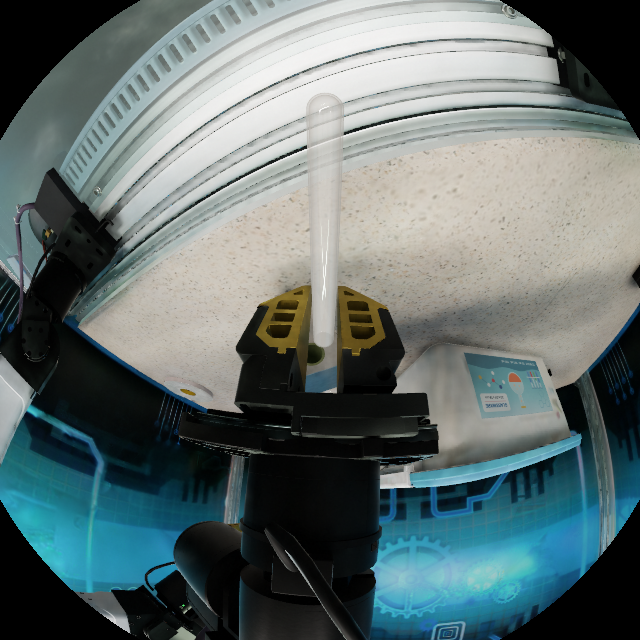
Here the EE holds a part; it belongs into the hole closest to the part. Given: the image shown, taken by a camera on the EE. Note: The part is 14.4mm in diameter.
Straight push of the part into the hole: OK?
No. Tilt the part's rear end 3 deg towards the camera, pivoting on its leading end. Shift the part 9.4 mm left. Then slide it straight in.
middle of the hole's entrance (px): (311, 353)
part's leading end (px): (323, 339)
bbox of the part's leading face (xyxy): [313, 331, 333, 347]
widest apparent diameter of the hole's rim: 22 px
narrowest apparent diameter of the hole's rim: 19 px
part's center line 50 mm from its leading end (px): (324, 288)
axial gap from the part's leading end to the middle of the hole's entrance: 21.6 mm
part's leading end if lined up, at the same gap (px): (310, 339)
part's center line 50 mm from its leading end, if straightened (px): (324, 291)
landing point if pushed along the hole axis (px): (323, 354)
